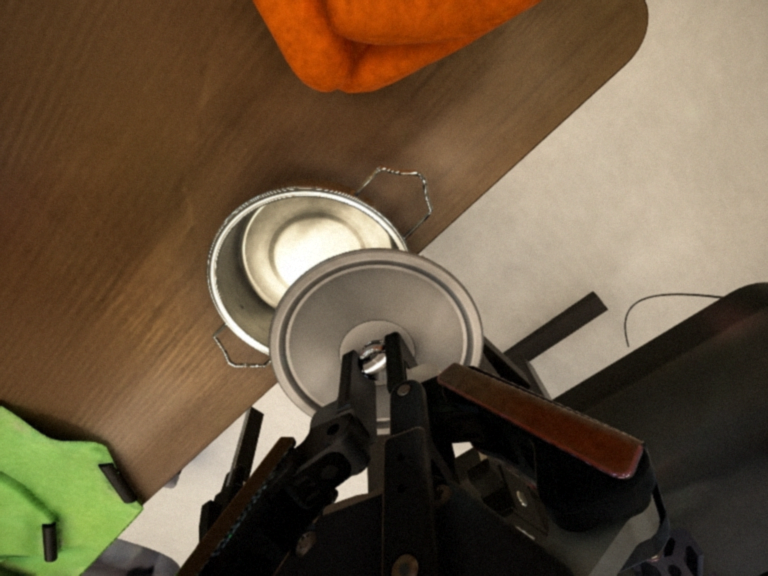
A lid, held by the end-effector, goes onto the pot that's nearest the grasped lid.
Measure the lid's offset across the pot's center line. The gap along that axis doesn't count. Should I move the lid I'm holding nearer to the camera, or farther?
I should move it nearer.
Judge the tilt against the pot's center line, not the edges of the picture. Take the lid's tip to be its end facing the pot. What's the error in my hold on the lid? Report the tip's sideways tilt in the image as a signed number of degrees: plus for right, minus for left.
2°
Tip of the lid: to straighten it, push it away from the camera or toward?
Toward
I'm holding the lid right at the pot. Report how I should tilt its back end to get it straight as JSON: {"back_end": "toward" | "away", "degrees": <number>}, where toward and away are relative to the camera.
{"back_end": "away", "degrees": 8}
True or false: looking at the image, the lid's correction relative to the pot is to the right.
False
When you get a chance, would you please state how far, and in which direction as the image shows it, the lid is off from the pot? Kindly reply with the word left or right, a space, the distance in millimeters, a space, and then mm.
right 30.1 mm
